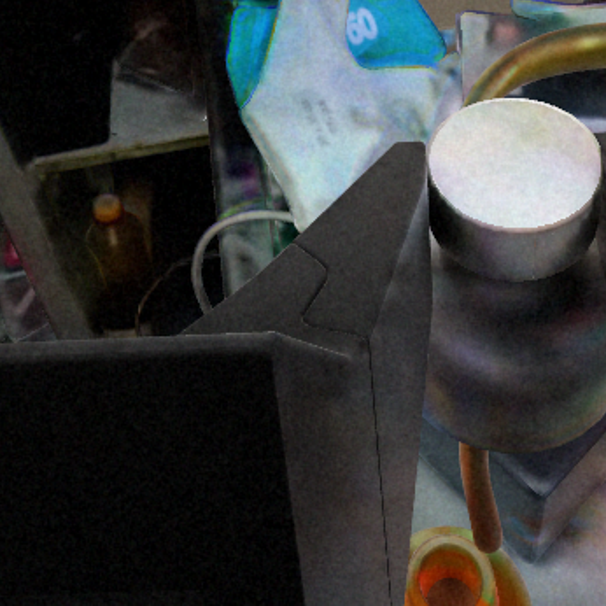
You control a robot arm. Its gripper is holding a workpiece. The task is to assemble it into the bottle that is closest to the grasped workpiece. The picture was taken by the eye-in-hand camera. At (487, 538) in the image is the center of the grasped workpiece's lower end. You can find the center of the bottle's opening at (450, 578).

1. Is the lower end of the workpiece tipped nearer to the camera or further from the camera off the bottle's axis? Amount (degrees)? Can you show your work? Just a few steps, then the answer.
Lower end at (487, 538)
50 mm back along its center line: (491, 437)
If it were straight, that would be at (493, 417)
The difference has a component of 20.0 px nearer to the camera
At about 5.06 px/mm, that's 20.0 / 5.06 = 4.0 mm
Its rear end leans asin(4.0 / 50) = 5° that way, so its lower end points further from the camera
=> 5° further
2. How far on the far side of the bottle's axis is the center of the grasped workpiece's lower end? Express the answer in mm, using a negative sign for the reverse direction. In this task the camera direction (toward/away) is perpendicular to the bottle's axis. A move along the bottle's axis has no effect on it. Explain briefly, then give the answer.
Lower end at (487, 538), bottle at (450, 578)
Gap along the axis ≈ 13.3 mm
Pushed straight in, it lands at (486, 564)
Its miss has a component of 17.5 px further from the camera
Scale that way ≈ 4.68 px/mm
Offset = 17.5 / 4.68 = 3.7 mm
=> 3.7
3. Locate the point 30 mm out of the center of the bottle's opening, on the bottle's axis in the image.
(449, 517)
